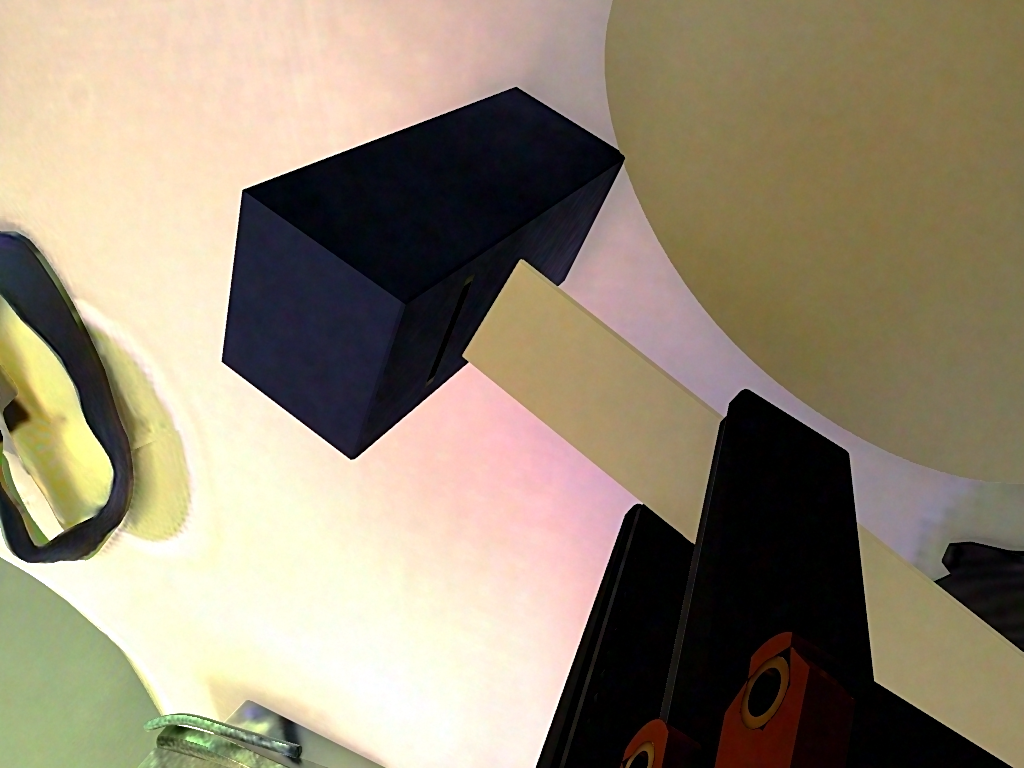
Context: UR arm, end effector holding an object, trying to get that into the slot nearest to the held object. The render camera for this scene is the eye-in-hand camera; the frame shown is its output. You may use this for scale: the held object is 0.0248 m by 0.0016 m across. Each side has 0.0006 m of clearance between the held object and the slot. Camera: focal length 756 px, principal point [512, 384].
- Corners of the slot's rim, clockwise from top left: [463, 286], [472, 280], [434, 375], [426, 382]
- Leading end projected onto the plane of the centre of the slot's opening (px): [468, 294]
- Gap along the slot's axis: 0.005 m
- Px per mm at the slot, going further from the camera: 1.4
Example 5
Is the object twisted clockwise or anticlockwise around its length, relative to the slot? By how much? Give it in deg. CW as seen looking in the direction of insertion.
Clockwise, 6 degrees
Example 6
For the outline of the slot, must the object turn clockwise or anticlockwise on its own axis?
Anticlockwise
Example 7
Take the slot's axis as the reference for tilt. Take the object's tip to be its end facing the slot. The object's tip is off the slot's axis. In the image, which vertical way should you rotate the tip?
Down
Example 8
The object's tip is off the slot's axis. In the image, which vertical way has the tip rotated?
Up
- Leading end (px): [490, 309]
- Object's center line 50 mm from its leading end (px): [700, 477]
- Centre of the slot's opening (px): [448, 333]
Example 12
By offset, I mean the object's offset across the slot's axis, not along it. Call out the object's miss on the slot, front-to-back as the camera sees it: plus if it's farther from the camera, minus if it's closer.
-4 mm
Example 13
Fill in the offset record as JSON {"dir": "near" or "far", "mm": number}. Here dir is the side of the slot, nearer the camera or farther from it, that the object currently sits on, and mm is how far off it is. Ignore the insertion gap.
{"dir": "near", "mm": 4}
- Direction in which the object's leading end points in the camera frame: [-0.77, -0.63, 0.11]
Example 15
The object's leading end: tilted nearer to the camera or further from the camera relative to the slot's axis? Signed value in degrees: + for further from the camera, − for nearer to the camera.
-3
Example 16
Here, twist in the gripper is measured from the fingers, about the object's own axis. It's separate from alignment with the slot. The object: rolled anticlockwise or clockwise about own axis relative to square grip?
Clockwise
